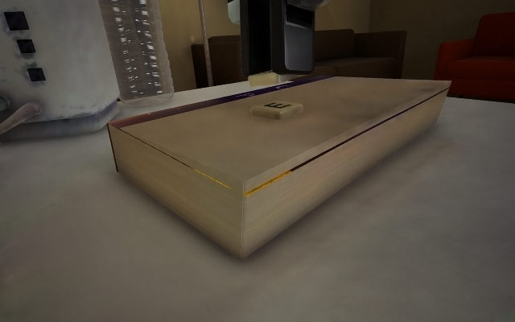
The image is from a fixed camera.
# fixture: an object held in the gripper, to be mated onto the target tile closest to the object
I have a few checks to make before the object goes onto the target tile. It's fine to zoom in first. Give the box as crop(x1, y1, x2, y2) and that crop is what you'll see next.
crop(230, 40, 330, 140)
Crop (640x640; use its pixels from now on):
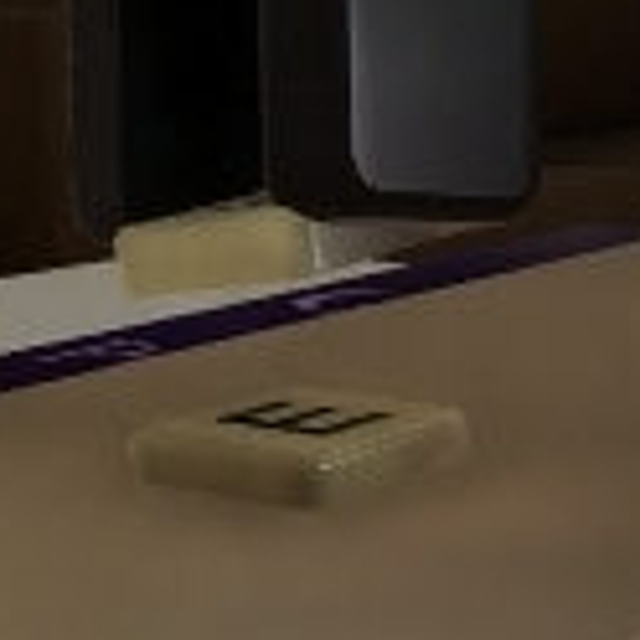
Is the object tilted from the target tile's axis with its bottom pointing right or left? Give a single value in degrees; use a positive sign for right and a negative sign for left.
8.2
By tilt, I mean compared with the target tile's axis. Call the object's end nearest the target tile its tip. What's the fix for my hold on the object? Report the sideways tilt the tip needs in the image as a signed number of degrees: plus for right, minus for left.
-8.2°
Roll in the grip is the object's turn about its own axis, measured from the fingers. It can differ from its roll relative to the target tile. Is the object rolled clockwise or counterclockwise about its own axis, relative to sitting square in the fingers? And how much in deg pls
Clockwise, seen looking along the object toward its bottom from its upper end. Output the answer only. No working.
counterclockwise, 2.8 degrees
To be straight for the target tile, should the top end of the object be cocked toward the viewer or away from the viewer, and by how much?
Toward the viewer, 2.4°
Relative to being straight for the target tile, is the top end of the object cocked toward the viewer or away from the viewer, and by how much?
Away from the viewer, 2.4°
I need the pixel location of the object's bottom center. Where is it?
(294, 264)
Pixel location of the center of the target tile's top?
(297, 418)
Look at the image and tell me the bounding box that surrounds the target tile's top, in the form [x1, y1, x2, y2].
[118, 383, 476, 459]
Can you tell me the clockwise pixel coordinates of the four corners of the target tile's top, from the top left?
(118, 428), (288, 383), (476, 407), (307, 459)
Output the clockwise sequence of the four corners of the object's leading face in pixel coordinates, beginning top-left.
(115, 301), (287, 249), (476, 226), (303, 281)
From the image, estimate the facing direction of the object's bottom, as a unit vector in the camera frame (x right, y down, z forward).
[0.20, 0.92, 0.33]
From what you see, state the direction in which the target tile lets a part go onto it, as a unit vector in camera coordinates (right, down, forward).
[0.06, 0.92, 0.39]
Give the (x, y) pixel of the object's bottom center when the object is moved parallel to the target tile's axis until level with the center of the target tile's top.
(300, 417)
